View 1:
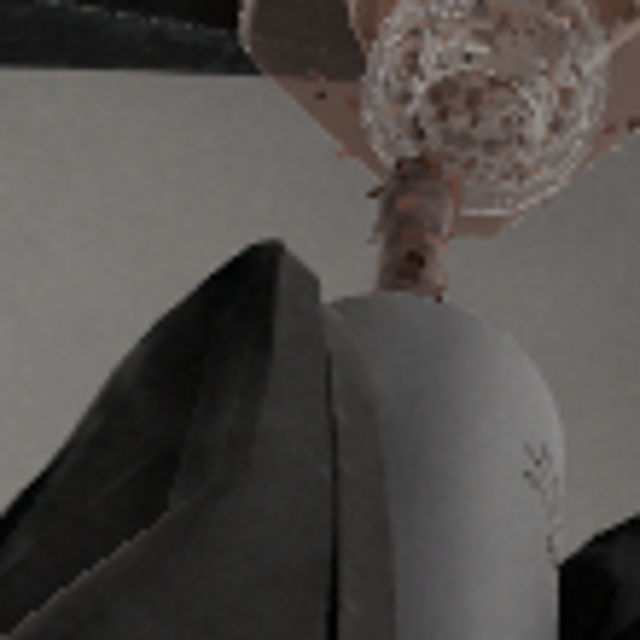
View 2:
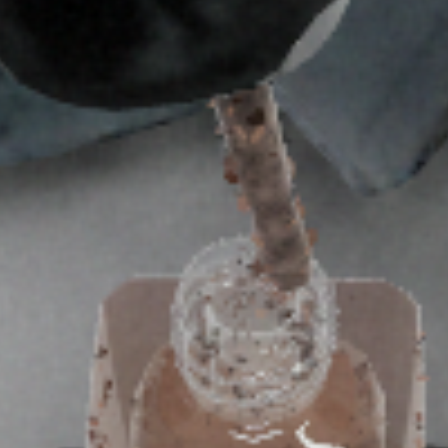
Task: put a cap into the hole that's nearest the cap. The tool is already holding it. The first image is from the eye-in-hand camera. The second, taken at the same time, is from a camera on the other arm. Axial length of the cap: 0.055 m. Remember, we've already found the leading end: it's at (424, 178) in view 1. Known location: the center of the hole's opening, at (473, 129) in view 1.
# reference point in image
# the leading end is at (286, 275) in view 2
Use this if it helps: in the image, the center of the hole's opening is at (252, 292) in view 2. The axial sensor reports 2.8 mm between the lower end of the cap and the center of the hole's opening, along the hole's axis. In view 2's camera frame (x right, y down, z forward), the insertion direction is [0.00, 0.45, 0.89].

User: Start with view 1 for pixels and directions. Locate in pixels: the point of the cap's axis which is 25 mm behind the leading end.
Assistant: (398, 436)
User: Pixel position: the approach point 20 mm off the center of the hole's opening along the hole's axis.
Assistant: (406, 367)
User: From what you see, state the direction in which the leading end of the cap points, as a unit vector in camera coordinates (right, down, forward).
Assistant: [0.10, -0.44, 0.89]
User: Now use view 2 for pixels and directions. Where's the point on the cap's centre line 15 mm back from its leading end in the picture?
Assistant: (244, 124)
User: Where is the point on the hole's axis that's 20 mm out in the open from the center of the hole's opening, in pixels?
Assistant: (248, 87)
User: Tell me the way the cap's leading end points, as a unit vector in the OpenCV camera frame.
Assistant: [0.17, 0.45, 0.88]
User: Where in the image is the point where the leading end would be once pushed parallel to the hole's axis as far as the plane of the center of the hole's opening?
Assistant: (286, 300)
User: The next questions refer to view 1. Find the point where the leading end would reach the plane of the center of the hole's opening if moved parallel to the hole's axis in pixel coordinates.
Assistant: (433, 148)
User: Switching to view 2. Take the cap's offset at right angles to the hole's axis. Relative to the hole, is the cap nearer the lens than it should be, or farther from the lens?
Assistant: Nearer
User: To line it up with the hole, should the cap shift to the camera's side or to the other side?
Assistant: the other side
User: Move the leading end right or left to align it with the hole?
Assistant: left
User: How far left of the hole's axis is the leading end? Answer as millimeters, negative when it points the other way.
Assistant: -2.3
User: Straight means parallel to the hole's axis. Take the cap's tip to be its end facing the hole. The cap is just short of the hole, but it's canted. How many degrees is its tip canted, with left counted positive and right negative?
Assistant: -10°
